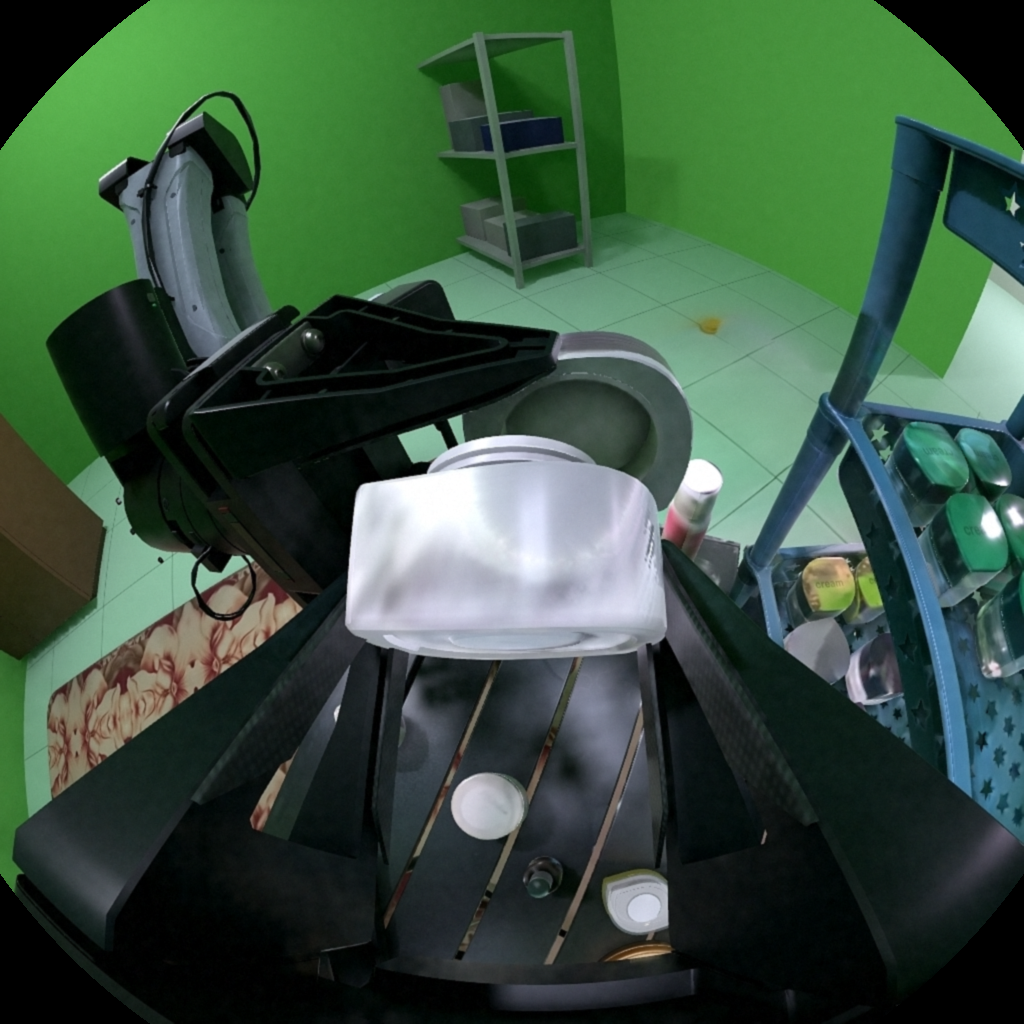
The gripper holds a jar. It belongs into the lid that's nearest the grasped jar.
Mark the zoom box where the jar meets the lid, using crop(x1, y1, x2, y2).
crop(320, 260, 830, 770)
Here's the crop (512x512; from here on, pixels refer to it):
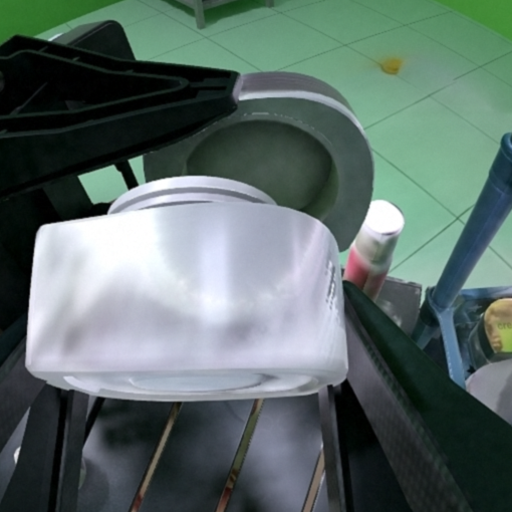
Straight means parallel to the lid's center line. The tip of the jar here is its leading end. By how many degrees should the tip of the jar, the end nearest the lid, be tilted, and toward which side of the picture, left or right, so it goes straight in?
5° to the right
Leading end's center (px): (194, 225)
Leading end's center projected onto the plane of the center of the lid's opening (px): (201, 175)
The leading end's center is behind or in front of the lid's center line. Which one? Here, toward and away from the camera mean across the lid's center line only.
In front
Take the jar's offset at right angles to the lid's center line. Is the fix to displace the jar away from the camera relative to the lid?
Yes
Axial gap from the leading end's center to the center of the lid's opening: 17.4 mm
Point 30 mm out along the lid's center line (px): (262, 288)
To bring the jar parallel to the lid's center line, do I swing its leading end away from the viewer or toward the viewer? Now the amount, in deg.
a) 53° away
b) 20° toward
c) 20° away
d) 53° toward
c
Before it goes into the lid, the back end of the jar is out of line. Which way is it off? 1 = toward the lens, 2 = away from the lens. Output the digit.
2
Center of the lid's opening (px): (260, 190)
